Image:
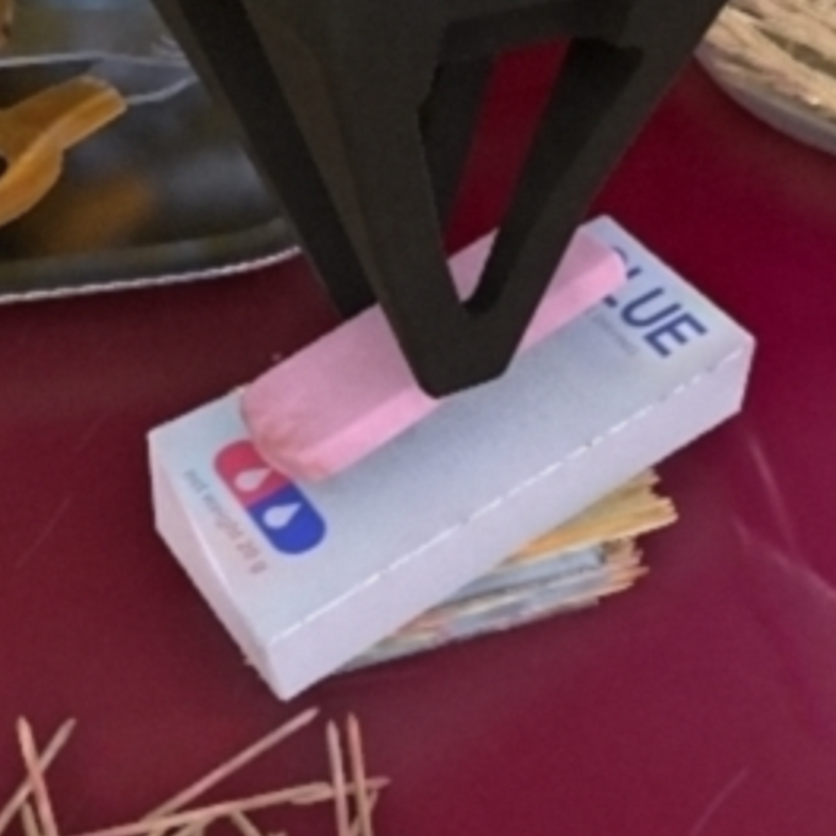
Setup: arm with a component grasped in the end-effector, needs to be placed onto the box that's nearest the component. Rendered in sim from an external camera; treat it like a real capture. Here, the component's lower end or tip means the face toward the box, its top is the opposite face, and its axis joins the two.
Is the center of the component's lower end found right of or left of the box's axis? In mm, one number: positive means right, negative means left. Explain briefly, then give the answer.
Lower end at (433, 354), box at (448, 394)
Gap along the axis ≈ 9.6 mm
Pushed straight on, it lands at (435, 391)
Its miss has a component of 12.8 px left
Scale that way ≈ 5.85 px/mm
Offset = 12.8 / 5.85 = 2.2 mm
Final answer: -2.2
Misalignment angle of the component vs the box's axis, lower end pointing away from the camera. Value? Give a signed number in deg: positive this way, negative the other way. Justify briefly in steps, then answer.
Lower end at (433, 354)
10 mm back along its center line: (418, 309)
If it were straight, that would be at (431, 313)
The difference has a component of 5.8 px farther from the camera
At about 4.48 px/mm, that's 5.8 / 4.48 = 1.3 mm
Its top leans asin(1.3 / 10) = 7° that way, so its lower end points closer to the camera
Final answer: -7
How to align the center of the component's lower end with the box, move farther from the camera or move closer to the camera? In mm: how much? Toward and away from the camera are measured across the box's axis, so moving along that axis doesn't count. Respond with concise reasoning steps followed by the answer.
Lower end at (433, 354), box at (448, 394)
Gap along the axis ≈ 9.6 mm
Pushed straight on, it lands at (435, 391)
Its miss has a component of 2.8 px farther from the camera
Scale that way ≈ 4.43 px/mm
Offset = 2.8 / 4.43 = 0.6 mm
Final answer: 0.6 mm closer
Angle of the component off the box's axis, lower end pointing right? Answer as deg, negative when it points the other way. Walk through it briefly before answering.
Lower end at (433, 354)
10 mm back along its center line: (418, 309)
If it were straight, that would be at (431, 313)
The difference has a component of 13.5 px left
At about 6.2 px/mm, that's 13.5 / 6.2 = 2.2 mm
Its top leans asin(2.2 / 10) = 13° that way, so its lower end points right
Final answer: 13
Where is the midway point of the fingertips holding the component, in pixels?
(421, 350)
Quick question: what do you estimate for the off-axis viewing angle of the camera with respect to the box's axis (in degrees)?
40
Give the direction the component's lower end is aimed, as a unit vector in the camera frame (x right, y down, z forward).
[0.20, 0.71, 0.68]
